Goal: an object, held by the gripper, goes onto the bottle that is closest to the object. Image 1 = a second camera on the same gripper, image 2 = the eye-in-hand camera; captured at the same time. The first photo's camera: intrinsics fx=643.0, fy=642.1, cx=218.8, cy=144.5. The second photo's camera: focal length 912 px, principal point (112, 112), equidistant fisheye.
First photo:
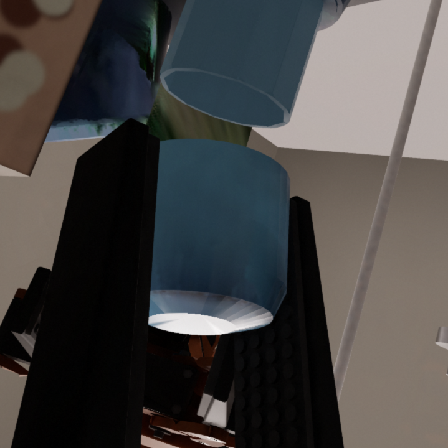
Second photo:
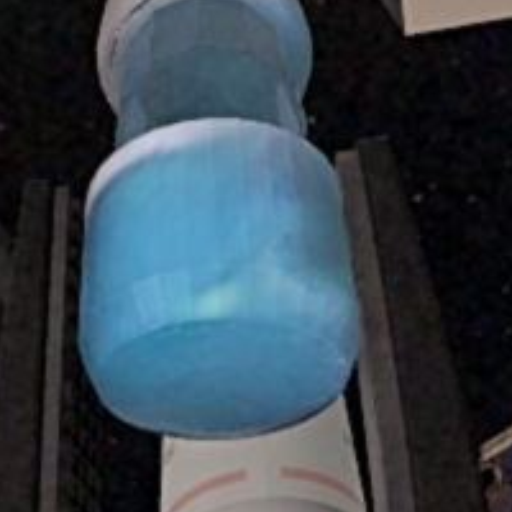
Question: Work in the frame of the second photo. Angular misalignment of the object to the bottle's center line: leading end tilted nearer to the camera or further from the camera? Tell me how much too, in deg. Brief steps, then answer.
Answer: If it were straight, the object would be seen about 31° from end-on
It's seen about 50° from end-on
Its back end leans 50 - 31 = 19° further from the camera, so its leading end points nearer to the camera
Answer: Nearer, 19°

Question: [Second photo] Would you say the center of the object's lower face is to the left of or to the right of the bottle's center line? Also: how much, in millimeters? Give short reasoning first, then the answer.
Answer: Leading end at (214, 210), bottle at (210, 137)
Gap along the axis ≈ 20.2 mm
Pushed straight on, it lands at (210, 150)
Its miss has a component of 1.4 px to the left
Scale that way ≈ 5.89 px/mm
Offset = 1.4 / 5.89 = 0.2 mm
Answer: Left, 0.2 mm

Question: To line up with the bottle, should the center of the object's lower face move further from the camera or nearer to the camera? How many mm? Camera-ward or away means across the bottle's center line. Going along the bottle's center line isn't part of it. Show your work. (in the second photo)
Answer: The second photo: leading end at (214, 210), bottle at (210, 137)
The first photo: leading end at (204, 180), bottle at (224, 100)
Let g be the gap along the axis, d the offset away from the second photo's camera, and s the offset to the right in the second photo
s ≈ -0.2 mm
In the second photo it looks 11.1 mm out along the axis: 0.44 g + 0.9 d = 11.1
In the first photo it looks 18.6 mm out along the axis: 0.95 g - 0.25 d - 0.19 s = 18.6
Solving: g = 20.2 mm, d = 2.5 mm
Answer: Nearer, 2.5 mm
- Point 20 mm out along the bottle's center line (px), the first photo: (197, 178)
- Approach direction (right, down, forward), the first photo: [0.31, -0.92, 0.25]
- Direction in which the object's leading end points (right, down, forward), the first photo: [0.07, -0.87, 0.48]
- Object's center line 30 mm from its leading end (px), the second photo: (222, 385)
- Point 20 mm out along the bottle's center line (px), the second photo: (214, 195)
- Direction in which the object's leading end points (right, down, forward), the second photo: [0.03, -0.69, 0.72]
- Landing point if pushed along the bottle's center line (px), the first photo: (231, 100)
